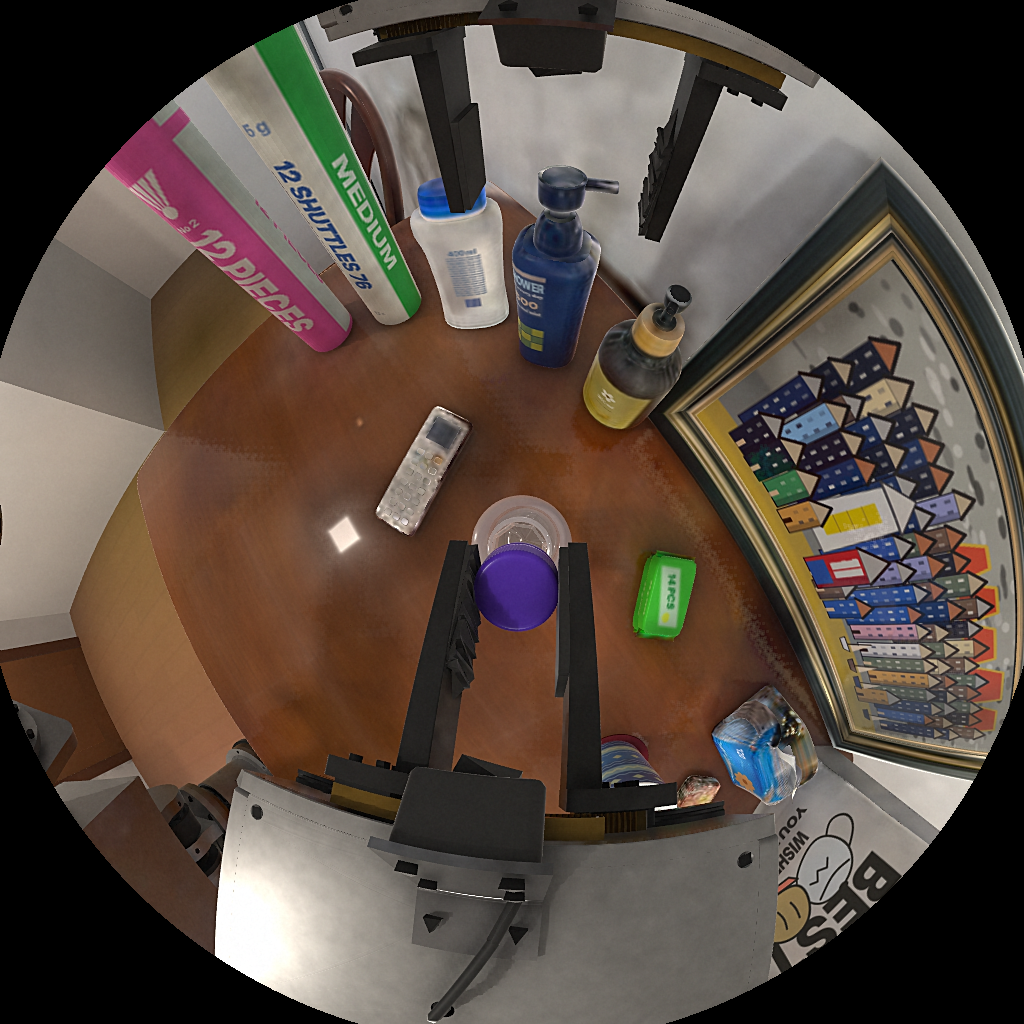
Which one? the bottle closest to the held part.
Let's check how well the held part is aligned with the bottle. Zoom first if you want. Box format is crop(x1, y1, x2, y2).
crop(440, 480, 600, 640)
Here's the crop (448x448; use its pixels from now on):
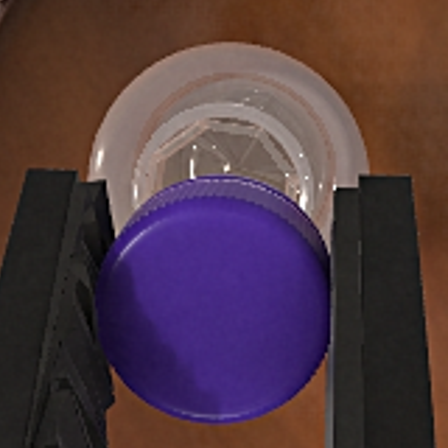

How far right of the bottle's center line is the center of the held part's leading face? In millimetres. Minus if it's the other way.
1

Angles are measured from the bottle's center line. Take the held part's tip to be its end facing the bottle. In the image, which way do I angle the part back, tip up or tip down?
Tip down

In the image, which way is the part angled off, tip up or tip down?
Tip up

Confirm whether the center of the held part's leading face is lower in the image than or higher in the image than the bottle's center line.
Lower

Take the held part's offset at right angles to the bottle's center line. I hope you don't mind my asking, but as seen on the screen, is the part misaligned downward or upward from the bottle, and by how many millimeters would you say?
Downward, 10 mm

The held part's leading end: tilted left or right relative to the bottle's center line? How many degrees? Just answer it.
3 degrees right

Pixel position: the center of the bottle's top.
(219, 198)

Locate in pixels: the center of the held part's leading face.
(222, 279)

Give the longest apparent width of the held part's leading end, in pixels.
218

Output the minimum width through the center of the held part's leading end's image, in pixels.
207

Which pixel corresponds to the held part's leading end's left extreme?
(114, 277)

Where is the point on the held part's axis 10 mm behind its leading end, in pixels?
(216, 302)

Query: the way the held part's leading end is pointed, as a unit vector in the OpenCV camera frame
[0.09, -0.10, 0.99]

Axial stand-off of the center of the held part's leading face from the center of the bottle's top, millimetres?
Unclear from nearly end-on: roughly 10 to 27 mm. A look from the side would help.

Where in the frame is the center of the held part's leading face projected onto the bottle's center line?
(214, 204)

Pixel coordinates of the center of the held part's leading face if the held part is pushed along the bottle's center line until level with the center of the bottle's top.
(225, 264)

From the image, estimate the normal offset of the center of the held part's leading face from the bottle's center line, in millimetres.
10
